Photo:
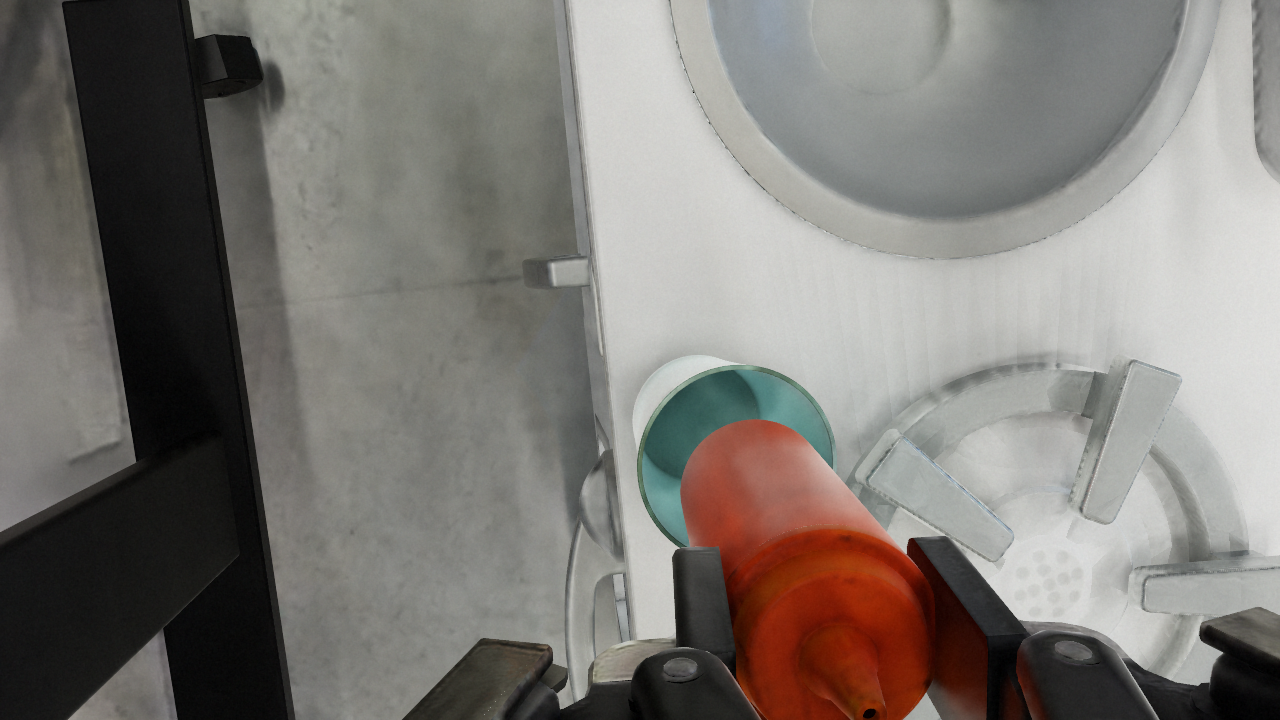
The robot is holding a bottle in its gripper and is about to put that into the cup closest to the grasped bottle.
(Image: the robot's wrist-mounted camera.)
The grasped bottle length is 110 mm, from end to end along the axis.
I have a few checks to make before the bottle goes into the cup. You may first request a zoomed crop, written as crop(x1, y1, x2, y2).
crop(490, 150, 1060, 720)
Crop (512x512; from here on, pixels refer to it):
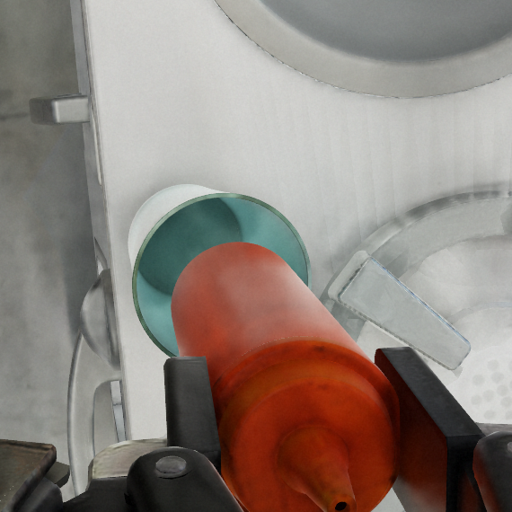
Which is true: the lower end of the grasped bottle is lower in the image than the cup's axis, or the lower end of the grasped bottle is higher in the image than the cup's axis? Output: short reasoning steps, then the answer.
Leading end at (236, 305), cup at (222, 283)
Gap along the axis ≈ 1.2 mm
Pushed straight in, it lands at (235, 304)
Its miss has a component of 21.1 px down in the image
Scale that way ≈ 3.78 px/mm
Offset = 21.1 / 3.78 = 5.6 mm
=> Lower
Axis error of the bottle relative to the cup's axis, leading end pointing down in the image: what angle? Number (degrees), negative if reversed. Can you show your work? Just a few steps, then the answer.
Leading end at (236, 305)
50 mm back along its center line: (269, 371)
If it were straight, that would be at (283, 362)
The difference has a component of 9.1 px down in the image
At about 4.75 px/mm, that's 9.1 / 4.75 = 1.9 mm
Its rear end leans asin(1.9 / 50) = 2° that way, so its leading end points up in the image
=> -2
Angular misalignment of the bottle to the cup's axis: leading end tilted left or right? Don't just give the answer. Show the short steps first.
Leading end at (236, 305)
50 mm back along its center line: (269, 371)
If it were straight, that would be at (283, 362)
The difference has a component of 14.5 px left
At about 4.8 px/mm, that's 14.5 / 4.8 = 3.0 mm
Its rear end leans asin(3.0 / 50) = 3° that way, so its leading end points right
=> Right
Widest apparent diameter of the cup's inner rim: 173 px
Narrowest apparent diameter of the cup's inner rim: 167 px
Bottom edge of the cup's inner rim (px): (222, 368)
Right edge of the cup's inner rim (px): (308, 282)
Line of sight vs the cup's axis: 16 degrees
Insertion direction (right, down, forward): [-0.09, -0.11, 0.99]
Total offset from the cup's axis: 6.5 mm
